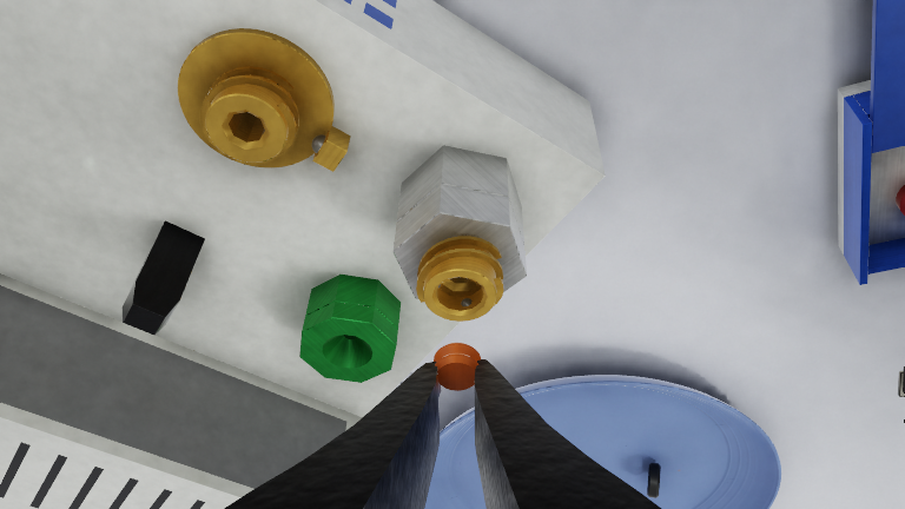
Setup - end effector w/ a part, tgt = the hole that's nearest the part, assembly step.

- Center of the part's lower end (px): [457, 356]
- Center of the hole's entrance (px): [459, 296]
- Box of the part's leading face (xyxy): [434, 339, 481, 373]
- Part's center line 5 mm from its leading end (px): [457, 370]
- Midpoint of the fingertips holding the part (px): [457, 373]
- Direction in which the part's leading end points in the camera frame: [0.03, -0.61, 0.79]
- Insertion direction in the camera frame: [0.02, -0.67, 0.74]
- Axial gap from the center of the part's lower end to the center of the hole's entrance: 20 mm
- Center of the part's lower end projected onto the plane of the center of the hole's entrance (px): [458, 301]
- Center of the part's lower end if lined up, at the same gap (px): [458, 351]
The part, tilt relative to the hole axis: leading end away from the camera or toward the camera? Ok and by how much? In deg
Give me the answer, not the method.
Away, 4°
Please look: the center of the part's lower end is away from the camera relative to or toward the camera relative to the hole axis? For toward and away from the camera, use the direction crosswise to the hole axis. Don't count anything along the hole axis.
Away
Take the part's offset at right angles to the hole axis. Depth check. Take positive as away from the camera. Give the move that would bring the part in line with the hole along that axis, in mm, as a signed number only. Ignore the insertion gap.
-2
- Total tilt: 4°
